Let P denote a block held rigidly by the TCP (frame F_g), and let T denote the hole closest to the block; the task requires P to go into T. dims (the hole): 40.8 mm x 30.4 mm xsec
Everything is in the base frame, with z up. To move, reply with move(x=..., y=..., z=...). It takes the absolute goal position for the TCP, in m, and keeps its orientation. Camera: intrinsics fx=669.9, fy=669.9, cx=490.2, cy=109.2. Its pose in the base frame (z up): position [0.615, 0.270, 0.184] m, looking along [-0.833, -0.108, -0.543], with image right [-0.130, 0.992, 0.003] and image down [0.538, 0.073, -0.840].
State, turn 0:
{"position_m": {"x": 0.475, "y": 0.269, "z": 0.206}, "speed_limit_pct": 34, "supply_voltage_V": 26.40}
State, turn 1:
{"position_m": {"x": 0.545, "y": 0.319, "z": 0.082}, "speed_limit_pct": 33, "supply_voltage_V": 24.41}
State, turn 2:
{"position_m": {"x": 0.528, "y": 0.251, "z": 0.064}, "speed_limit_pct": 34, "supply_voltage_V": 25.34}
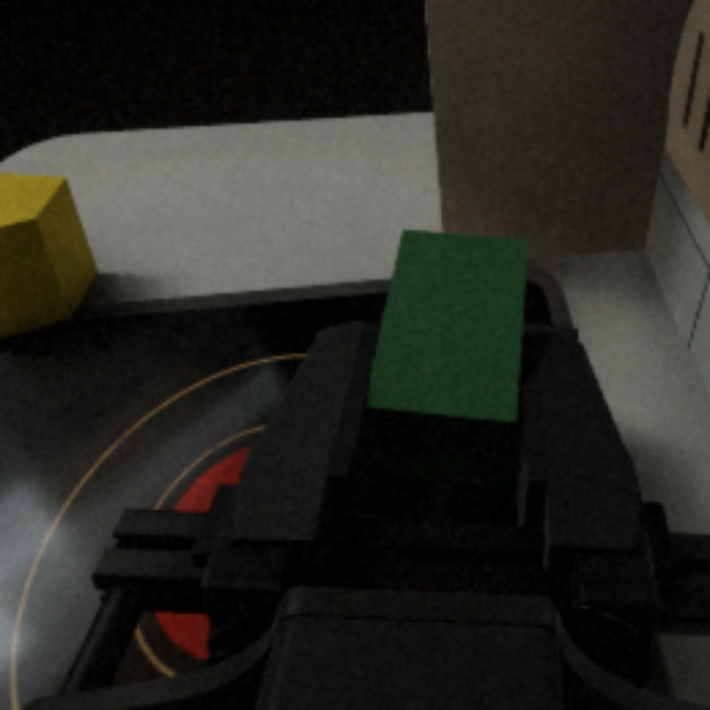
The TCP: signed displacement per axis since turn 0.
{"x": 0.053, "y": -0.018, "z": -0.142}
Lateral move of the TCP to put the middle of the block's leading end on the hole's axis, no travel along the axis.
move(x=0.534, y=0.250, z=0.064)
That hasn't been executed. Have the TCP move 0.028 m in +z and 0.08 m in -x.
move(x=0.448, y=0.251, z=0.092)
